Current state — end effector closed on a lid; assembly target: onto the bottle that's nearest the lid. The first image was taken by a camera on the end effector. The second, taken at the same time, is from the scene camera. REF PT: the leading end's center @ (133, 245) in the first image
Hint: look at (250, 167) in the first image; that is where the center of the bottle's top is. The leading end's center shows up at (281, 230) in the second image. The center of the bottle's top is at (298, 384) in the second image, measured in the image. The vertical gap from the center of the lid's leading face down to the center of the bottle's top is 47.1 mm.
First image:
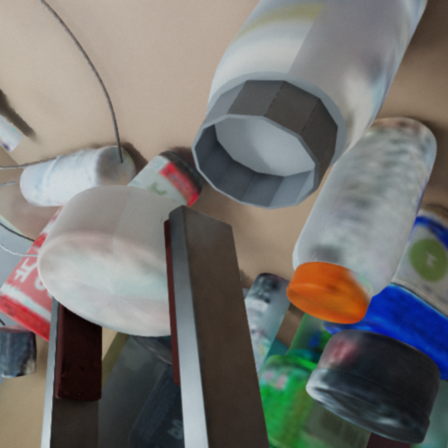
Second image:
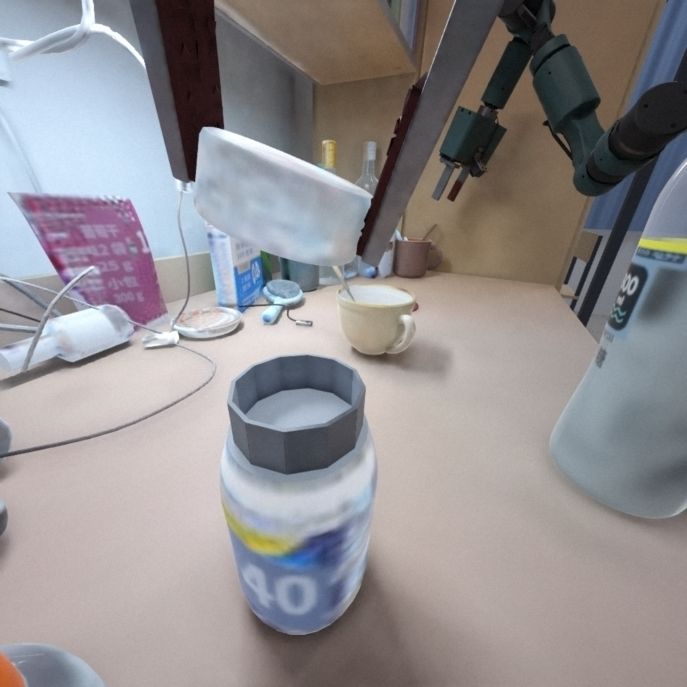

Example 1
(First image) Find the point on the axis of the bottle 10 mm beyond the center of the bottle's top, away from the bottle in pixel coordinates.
(238, 188)
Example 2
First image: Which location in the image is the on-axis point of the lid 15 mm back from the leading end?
(119, 281)
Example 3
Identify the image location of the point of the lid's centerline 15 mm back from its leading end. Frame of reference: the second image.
(293, 181)
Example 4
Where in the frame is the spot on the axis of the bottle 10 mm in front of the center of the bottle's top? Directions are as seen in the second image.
(297, 358)
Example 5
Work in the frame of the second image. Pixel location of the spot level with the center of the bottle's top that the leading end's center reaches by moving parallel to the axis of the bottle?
(288, 356)
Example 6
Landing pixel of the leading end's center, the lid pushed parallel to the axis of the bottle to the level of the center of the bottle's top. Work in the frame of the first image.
(197, 142)
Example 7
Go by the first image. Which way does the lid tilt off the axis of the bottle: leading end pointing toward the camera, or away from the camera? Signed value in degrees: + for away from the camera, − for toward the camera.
17
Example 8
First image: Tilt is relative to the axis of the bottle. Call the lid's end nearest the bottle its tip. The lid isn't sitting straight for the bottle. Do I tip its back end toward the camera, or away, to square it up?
Away
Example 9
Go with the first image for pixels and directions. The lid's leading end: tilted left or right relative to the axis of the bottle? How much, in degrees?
left, 11°
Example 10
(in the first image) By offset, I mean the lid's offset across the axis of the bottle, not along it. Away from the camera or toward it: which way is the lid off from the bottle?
away
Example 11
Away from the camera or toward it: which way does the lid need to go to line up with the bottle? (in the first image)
toward
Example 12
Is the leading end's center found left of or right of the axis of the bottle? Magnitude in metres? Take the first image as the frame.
left, 0.021 m
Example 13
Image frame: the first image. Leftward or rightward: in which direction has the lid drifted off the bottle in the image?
Leftward
